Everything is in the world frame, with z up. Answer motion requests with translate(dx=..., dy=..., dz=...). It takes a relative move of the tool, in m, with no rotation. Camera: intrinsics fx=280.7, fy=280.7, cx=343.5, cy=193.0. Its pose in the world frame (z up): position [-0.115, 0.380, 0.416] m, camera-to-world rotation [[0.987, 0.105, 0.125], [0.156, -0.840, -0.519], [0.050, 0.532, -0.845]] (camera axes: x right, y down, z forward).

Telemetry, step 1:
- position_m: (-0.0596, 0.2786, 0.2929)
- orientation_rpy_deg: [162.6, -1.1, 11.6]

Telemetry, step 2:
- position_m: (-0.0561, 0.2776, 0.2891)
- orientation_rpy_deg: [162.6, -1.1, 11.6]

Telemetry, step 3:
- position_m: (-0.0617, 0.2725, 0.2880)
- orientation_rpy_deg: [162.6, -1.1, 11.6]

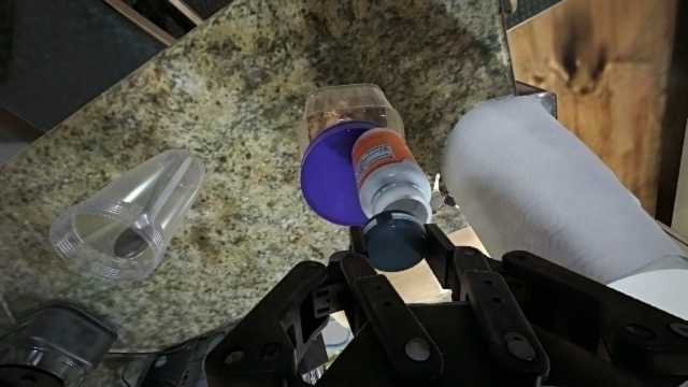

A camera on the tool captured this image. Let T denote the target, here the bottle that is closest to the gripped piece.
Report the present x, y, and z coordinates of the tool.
(-0.0617, 0.2725, 0.2880)
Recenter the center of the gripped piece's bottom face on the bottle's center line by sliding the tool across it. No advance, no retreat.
translate(dx=0.0085, dy=0.0052, dz=0.0000)
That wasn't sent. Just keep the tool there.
translate(dx=0.0000, dy=0.0000, dz=0.0000)
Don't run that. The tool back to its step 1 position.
translate(dx=0.0021, dy=0.0061, dz=0.0049)
